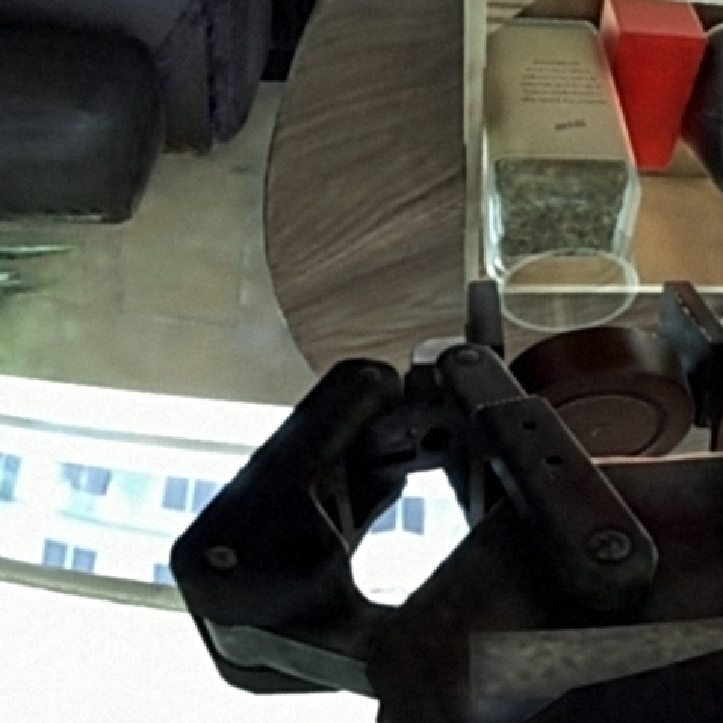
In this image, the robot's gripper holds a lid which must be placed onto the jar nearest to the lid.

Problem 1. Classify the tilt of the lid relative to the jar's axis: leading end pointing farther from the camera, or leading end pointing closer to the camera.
farther
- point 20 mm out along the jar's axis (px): (574, 359)
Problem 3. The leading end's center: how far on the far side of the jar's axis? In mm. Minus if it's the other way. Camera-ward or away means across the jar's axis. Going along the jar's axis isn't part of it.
-4
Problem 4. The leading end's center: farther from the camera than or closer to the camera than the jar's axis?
closer
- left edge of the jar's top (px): (494, 302)
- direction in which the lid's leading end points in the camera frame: [0.01, -0.73, 0.68]
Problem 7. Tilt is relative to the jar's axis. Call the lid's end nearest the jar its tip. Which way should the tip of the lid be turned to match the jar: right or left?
Right
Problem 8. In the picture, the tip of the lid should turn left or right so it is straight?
right
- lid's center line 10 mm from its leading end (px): (597, 423)
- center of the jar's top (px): (567, 293)
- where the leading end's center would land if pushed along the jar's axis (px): (578, 281)
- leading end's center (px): (591, 388)
